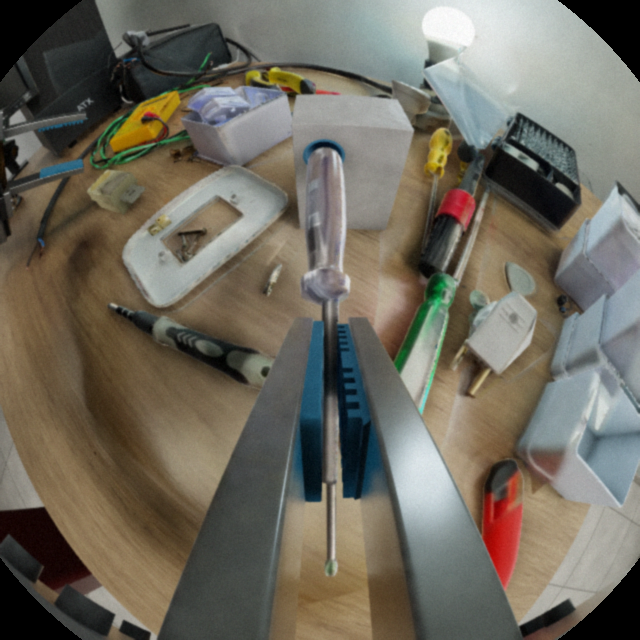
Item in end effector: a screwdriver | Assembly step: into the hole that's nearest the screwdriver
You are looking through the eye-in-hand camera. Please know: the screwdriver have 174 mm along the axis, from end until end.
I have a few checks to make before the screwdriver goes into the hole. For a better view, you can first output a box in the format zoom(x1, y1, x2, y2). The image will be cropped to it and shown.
zoom(230, 90, 410, 270)
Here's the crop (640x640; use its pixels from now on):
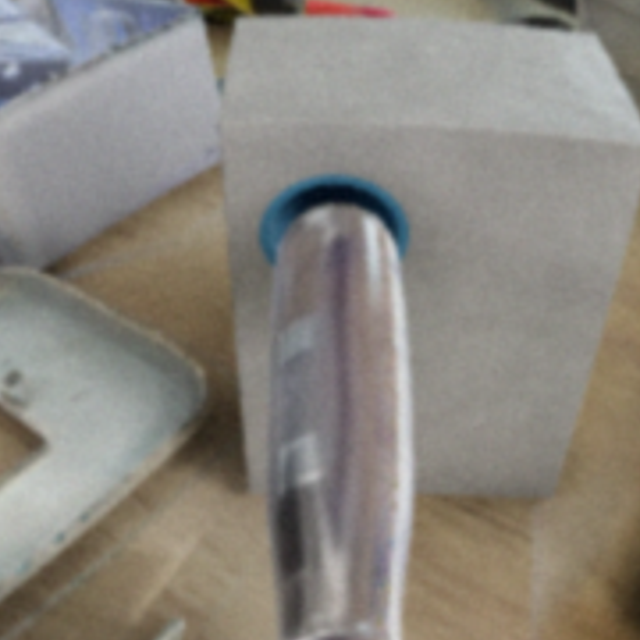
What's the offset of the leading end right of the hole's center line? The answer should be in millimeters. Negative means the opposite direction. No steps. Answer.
0
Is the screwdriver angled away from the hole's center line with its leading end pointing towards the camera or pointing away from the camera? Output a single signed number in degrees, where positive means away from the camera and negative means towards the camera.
0
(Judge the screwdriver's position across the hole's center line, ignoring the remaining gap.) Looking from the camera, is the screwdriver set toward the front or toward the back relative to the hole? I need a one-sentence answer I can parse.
It is set toward the front.
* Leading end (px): [336, 239]
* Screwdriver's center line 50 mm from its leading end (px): [340, 494]
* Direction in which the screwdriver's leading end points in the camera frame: [0.00, -0.93, 0.36]
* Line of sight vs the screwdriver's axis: 35°
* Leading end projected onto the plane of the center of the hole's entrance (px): [336, 213]
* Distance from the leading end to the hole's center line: 4 mm
